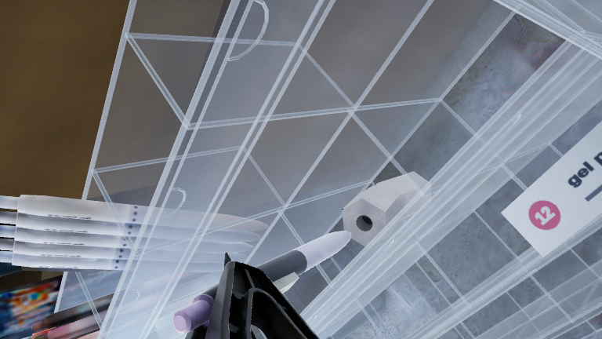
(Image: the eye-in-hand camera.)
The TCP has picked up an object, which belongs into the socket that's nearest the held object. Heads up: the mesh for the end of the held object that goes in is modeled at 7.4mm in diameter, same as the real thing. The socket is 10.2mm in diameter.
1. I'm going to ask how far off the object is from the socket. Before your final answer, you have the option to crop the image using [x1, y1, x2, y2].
[310, 190, 410, 290]
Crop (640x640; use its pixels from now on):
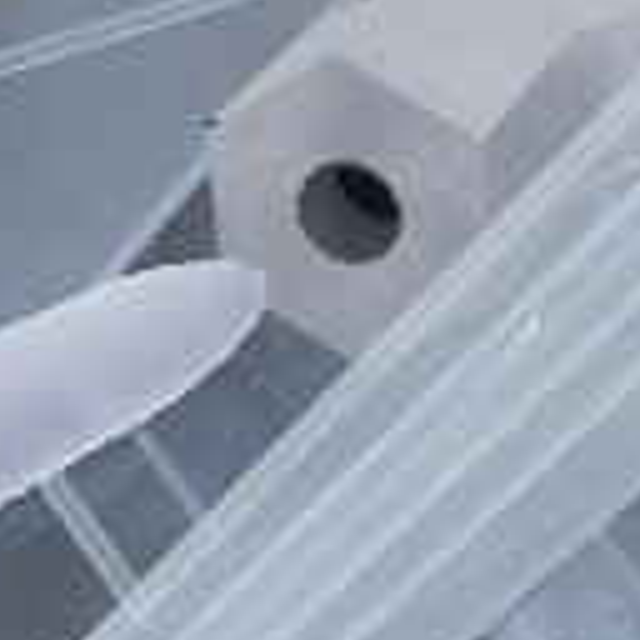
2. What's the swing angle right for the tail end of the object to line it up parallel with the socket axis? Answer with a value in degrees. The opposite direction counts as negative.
-2
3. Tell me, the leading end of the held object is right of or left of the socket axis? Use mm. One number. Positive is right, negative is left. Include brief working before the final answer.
Leading end at (252, 283), socket at (348, 213)
Gap along the axis ≈ 13.0 mm
Pushed straight in, it lands at (301, 229)
Its miss has a component of 47.1 px left
Scale that way ≈ 10.52 px/mm
Offset = 47.1 / 10.52 = 4.5 mm
Answer: -4.5
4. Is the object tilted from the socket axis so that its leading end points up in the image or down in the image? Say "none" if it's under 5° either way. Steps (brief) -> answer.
Leading end at (252, 283)
50 mm back along its center line: (40, 392)
If it were straight, that would be at (13, 544)
The difference has a component of 148.0 px up in the image
At about 12.3 px/mm, that's 148.0 / 12.3 = 12.0 mm
Its tail end leans asin(12.0 / 50) = 14° that way, so its leading end points down in the image
Answer: down
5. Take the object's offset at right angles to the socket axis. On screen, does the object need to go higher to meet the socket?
Yes
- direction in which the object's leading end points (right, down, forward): [0.41, -0.02, 0.91]
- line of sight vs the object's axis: 20°
